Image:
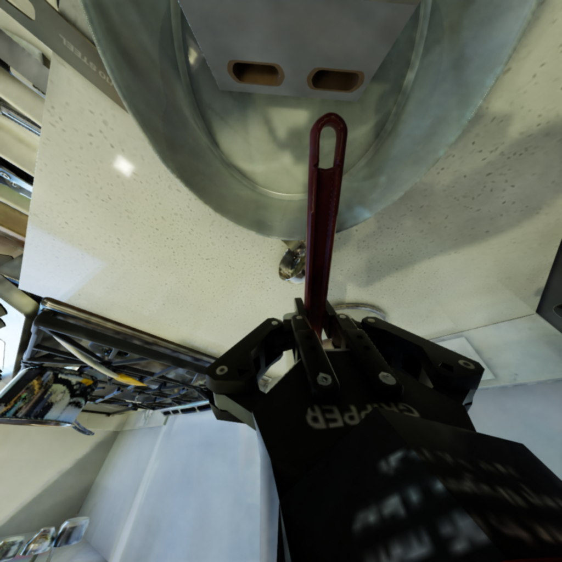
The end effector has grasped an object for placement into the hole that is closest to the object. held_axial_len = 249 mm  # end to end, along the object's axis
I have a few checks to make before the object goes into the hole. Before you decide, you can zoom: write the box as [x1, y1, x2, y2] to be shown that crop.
[240, 40, 450, 250]
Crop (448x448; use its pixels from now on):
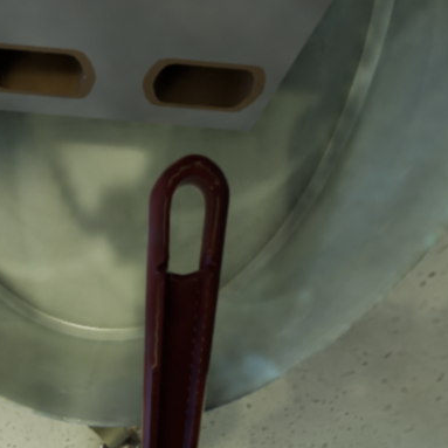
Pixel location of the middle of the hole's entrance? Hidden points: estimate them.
(202, 87)
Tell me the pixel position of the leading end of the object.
(192, 155)
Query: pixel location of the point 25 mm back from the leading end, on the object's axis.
(182, 277)
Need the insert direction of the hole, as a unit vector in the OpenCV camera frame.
[0.07, -0.94, -0.33]
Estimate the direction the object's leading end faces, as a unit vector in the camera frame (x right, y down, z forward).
[-0.03, -0.89, -0.46]
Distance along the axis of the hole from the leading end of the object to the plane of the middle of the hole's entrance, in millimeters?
12.4 mm
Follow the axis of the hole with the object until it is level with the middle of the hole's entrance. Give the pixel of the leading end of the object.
(200, 87)
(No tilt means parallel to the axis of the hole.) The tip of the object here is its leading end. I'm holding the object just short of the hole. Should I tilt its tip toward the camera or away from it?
Away from the camera.
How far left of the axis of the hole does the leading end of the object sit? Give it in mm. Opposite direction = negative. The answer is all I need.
0.4
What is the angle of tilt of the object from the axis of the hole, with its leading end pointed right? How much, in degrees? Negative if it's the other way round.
-3.7
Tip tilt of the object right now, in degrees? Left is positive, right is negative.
+3.7°
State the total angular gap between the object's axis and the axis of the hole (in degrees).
9.8
